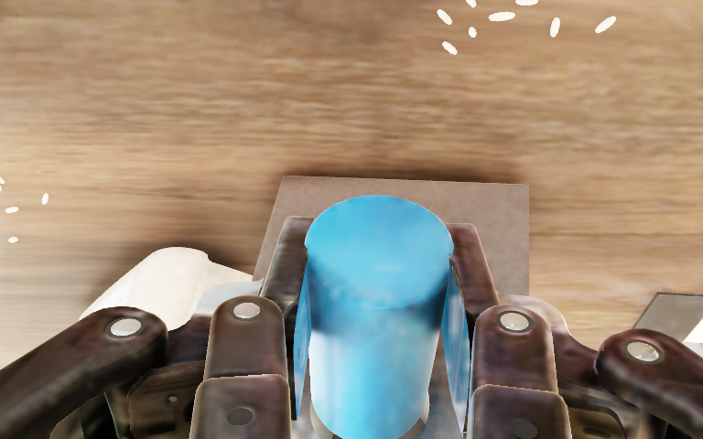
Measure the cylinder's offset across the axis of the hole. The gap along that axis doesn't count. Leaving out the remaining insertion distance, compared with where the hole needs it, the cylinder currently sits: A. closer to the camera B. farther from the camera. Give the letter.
B
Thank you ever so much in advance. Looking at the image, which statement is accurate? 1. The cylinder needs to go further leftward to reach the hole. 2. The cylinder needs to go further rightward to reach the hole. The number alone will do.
1
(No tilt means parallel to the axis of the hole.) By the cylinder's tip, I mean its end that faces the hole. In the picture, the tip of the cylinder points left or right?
left
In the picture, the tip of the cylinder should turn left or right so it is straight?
right
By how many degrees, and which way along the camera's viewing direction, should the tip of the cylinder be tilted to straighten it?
3° away from the camera
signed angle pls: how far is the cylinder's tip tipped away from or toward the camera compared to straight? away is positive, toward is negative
-3°
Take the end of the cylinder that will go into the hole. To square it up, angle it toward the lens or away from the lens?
Away from the lens
